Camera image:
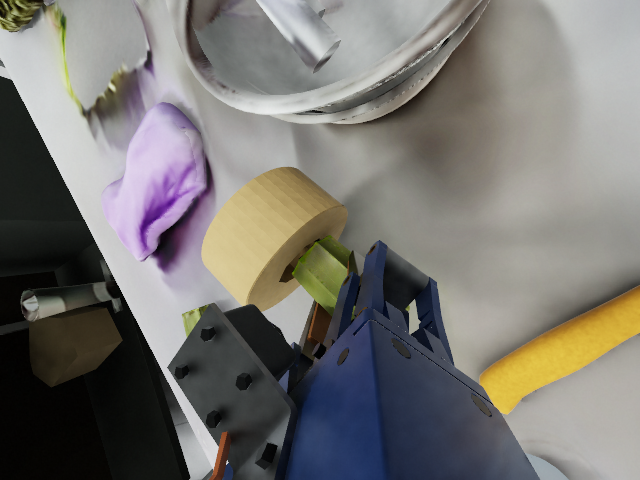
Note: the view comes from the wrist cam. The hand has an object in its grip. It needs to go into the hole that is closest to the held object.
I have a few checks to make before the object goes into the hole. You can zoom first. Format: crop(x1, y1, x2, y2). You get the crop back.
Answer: crop(260, 200, 360, 300)
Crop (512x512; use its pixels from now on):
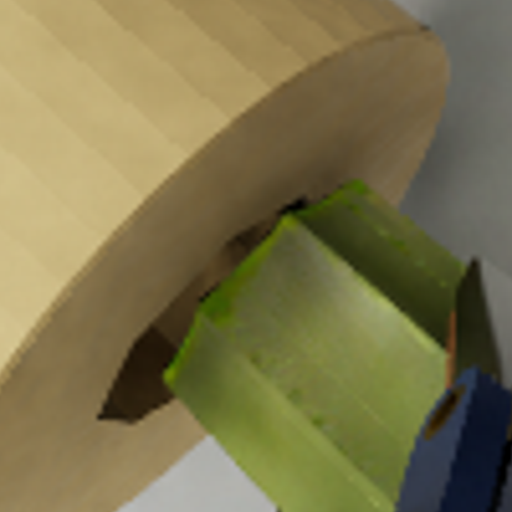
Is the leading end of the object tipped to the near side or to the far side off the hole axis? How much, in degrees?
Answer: far side, 3 degrees
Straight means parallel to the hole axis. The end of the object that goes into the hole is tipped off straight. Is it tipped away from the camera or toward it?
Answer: away
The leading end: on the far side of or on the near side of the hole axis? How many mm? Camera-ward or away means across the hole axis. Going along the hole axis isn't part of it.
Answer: Unclear from this view: probably between 7 mm to the near side and 5 mm to the far side. I'd look again from closer, or from another side.
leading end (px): (267, 287)
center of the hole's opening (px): (214, 317)
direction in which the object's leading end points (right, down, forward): [-0.70, -0.64, 0.32]
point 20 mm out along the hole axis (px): (318, 414)
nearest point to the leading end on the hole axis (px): (232, 334)
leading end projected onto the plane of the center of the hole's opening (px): (248, 269)
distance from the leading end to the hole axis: 9 mm
